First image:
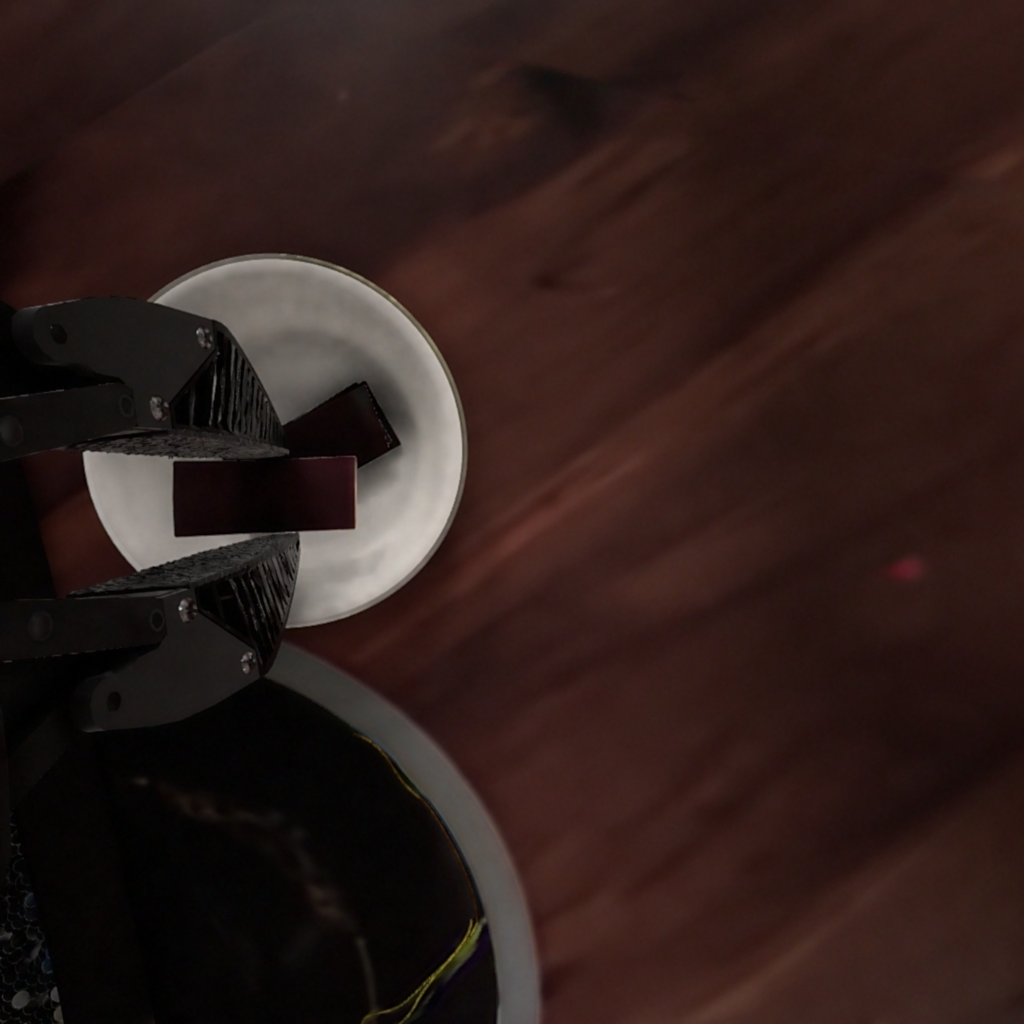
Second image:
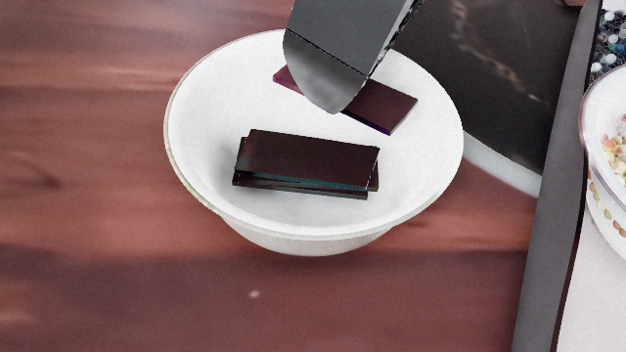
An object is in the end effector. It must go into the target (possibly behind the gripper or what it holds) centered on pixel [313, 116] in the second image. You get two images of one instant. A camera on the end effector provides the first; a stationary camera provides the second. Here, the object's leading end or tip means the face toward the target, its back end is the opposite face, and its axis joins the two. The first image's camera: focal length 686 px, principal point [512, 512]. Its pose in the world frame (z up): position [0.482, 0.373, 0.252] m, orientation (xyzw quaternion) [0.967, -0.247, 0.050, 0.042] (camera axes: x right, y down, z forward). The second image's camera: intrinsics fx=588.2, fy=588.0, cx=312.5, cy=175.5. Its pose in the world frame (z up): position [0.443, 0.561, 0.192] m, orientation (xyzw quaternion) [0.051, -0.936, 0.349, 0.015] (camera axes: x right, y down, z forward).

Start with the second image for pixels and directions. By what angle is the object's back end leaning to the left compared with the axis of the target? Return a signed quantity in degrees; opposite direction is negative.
0
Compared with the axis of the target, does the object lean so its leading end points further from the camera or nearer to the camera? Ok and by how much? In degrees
0°
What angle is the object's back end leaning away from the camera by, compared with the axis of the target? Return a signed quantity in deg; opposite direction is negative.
0
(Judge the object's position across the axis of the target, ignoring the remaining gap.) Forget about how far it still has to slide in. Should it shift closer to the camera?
Yes
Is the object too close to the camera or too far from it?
Too far
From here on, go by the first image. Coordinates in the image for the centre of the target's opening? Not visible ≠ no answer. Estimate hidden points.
[281, 444]
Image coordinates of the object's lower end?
[267, 496]
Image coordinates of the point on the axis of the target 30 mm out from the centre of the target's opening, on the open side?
[255, 439]
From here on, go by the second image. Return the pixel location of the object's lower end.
[344, 92]
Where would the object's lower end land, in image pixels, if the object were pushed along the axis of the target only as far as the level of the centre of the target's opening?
[343, 98]
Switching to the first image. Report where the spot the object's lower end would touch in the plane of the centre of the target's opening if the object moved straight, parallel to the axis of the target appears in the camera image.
[270, 495]
